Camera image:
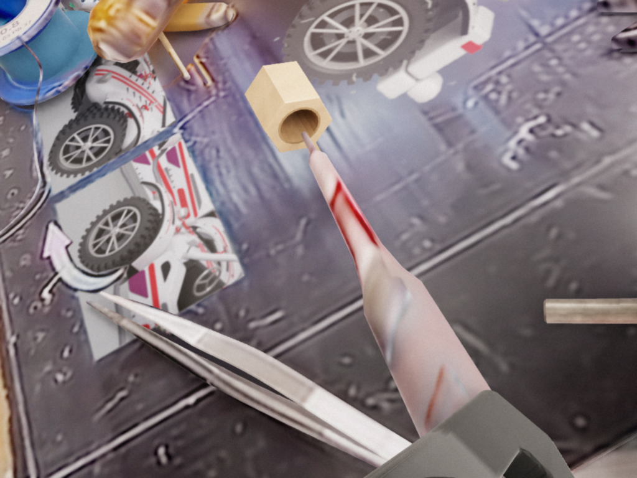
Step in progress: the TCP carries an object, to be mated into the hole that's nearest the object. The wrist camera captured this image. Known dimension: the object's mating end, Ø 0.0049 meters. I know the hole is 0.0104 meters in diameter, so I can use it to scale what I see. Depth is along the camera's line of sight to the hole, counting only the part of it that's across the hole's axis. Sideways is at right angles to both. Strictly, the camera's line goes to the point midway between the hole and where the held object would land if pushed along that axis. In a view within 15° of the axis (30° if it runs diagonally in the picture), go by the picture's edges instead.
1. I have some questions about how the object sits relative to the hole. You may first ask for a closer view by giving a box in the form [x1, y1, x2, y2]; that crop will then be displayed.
[240, 70, 370, 200]
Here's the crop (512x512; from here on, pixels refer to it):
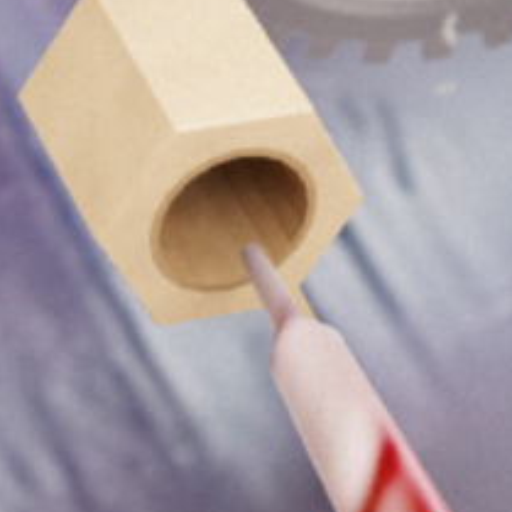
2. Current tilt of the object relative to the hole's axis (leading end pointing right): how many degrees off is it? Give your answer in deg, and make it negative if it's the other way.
+1
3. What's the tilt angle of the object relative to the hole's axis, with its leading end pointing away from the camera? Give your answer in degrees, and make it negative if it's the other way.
+5
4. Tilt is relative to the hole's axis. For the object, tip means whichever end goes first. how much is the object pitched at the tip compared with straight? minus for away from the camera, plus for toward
-5°
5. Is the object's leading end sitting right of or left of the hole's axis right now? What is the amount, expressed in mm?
0 mm
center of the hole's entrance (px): (233,221)
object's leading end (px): (249,250)
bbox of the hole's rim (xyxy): [159, 156, 307, 284]
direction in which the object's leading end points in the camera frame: [-0.33, -0.67, 0.66]
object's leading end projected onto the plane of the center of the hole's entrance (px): (232,221)
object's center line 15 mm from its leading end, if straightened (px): (338,401)
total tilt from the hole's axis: 5°
